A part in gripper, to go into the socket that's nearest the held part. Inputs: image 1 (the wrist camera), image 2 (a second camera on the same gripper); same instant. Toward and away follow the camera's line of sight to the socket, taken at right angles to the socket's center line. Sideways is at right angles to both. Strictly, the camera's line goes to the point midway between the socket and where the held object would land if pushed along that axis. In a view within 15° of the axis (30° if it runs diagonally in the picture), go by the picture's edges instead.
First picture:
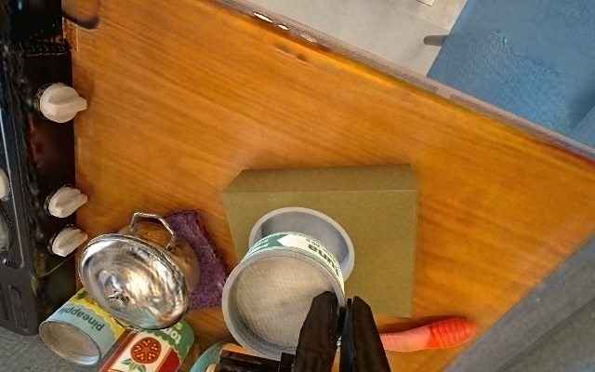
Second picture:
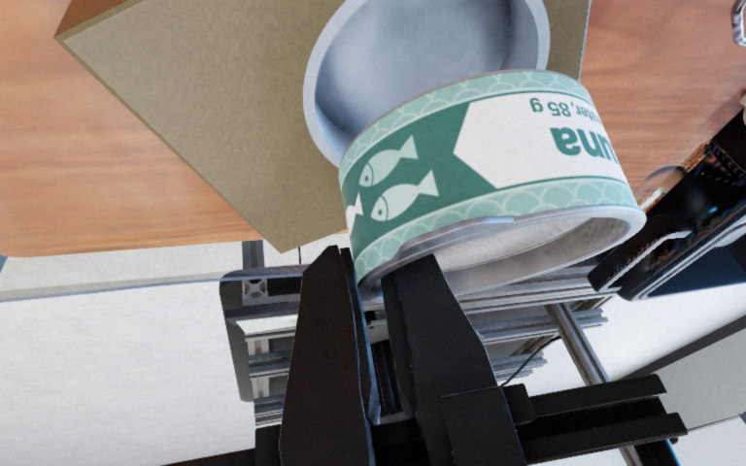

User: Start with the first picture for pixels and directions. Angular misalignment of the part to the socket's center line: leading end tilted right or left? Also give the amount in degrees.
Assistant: 0°

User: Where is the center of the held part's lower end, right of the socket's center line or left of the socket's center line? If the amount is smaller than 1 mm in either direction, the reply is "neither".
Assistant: neither

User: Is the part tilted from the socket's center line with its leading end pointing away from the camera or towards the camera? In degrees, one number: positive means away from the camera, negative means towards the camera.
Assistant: 16

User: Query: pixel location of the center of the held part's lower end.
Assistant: [291, 280]

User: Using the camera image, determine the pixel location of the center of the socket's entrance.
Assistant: [300, 254]

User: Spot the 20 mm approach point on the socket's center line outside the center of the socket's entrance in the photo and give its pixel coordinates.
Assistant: [293, 274]

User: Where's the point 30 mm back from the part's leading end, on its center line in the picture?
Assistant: [282, 308]

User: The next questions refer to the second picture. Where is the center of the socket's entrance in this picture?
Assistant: [427, 96]

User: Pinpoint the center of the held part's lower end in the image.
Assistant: [457, 154]

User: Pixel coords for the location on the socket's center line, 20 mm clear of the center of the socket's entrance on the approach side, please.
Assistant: [448, 139]

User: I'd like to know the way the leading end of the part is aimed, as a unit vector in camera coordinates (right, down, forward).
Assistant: [-0.19, -0.92, 0.33]

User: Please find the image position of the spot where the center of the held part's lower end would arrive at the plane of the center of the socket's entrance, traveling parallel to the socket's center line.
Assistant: [428, 96]

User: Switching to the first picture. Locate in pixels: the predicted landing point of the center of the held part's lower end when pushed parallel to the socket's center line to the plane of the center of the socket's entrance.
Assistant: [299, 253]
